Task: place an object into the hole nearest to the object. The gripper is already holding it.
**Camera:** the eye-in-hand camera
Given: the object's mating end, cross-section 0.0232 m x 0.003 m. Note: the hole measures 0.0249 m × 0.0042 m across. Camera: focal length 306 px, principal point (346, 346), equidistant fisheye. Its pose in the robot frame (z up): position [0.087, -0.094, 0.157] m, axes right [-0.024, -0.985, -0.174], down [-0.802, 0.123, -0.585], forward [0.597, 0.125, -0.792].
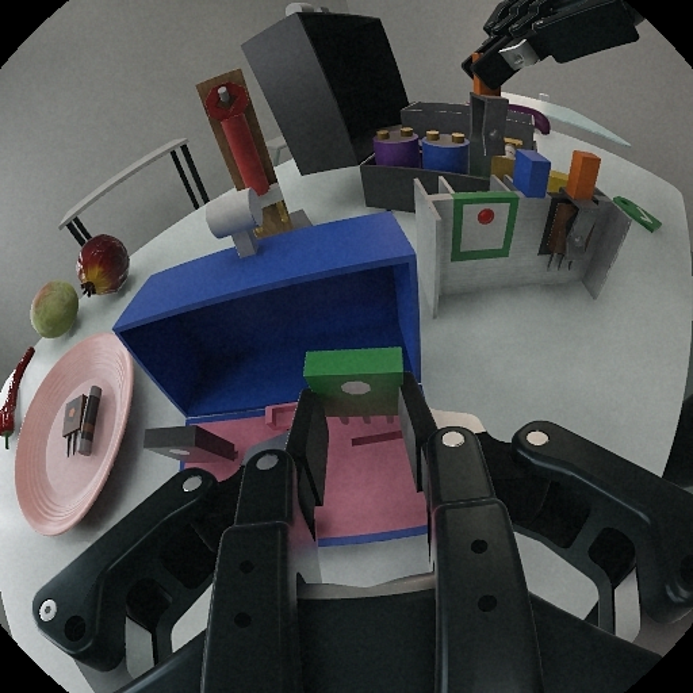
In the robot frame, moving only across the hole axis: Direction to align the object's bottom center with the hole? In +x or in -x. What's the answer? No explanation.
-x
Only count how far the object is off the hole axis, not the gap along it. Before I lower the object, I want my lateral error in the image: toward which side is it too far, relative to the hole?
The left.
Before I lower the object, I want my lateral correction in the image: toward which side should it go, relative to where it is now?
The right.
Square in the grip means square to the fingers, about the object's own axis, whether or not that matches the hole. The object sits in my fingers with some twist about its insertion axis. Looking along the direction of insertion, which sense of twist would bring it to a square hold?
Counterclockwise
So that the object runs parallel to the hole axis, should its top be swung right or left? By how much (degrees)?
Left, 1 degree
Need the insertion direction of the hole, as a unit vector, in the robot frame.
[0.00, 0.00, -1.00]
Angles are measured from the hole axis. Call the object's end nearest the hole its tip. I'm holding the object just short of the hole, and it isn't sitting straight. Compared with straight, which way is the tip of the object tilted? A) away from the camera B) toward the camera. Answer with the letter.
A
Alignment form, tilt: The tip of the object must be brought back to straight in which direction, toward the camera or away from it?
The tip must be brought back 2° toward the camera.
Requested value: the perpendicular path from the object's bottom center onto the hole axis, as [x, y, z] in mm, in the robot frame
[-5.3, -3.3, 0.0]
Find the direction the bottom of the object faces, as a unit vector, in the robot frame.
[0.03, 0.02, -1.00]
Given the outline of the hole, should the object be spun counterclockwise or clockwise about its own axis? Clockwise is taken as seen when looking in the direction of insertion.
Counterclockwise
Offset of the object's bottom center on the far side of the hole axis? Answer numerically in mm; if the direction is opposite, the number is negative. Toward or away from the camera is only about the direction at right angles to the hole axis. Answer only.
5.8
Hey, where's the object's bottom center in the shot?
(368, 423)
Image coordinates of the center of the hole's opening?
(377, 438)
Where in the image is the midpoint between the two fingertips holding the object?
(360, 402)
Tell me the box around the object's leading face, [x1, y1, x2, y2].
[344, 420, 392, 425]
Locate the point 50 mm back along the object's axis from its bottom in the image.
(354, 368)
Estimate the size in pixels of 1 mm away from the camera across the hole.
2.0
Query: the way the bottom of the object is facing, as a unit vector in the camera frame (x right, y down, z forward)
[0.15, 0.56, 0.81]
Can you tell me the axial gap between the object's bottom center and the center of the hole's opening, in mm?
6.8 mm
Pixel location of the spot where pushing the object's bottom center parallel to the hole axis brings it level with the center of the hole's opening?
(370, 428)
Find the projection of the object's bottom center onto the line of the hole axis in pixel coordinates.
(376, 433)
